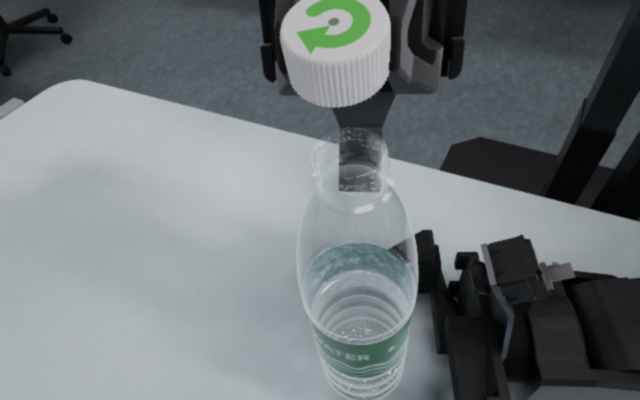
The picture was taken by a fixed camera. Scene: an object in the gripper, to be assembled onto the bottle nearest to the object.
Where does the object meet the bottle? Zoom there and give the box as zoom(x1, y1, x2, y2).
zoom(170, 0, 470, 300)
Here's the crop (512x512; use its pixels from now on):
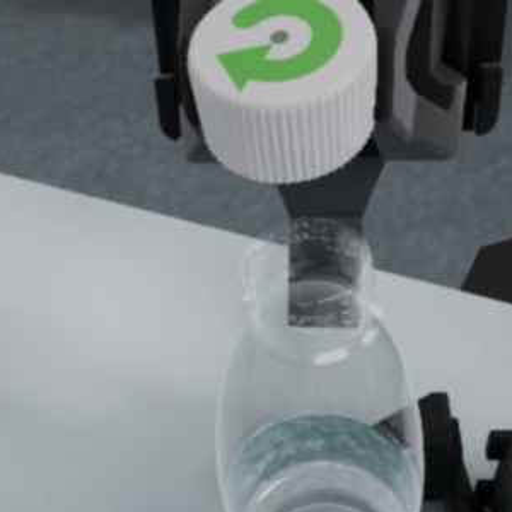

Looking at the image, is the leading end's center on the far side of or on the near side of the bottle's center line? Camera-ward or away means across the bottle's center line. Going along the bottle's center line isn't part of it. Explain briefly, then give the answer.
Leading end at (288, 116), bottle at (306, 258)
Gap along the axis ≈ 30.8 mm
Pushed straight on, it lands at (297, 243)
Its miss has a component of 15.4 px to the far side
Scale that way ≈ 3.17 px/mm
Offset = 15.4 / 3.17 = 4.9 mm
Final answer: Far side

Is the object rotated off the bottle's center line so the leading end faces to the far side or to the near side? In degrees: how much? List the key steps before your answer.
If it were straight, the object would be seen about 58° from end-on
It's seen about 46° from end-on
Its tail end leans 58 - 46 = 12° to the near side, so its leading end points to the far side
Final answer: Far side, 12°

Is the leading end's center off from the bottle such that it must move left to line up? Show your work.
Leading end at (288, 116), bottle at (306, 258)
Gap along the axis ≈ 30.8 mm
Pushed straight on, it lands at (297, 243)
Its miss has a component of 7.4 px left
Scale that way ≈ 4.68 px/mm
Offset = 7.4 / 4.68 = 1.6 mm
Final answer: No
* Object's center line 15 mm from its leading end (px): (280, 47)
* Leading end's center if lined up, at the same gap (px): (298, 130)
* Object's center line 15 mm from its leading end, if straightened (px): (282, 36)
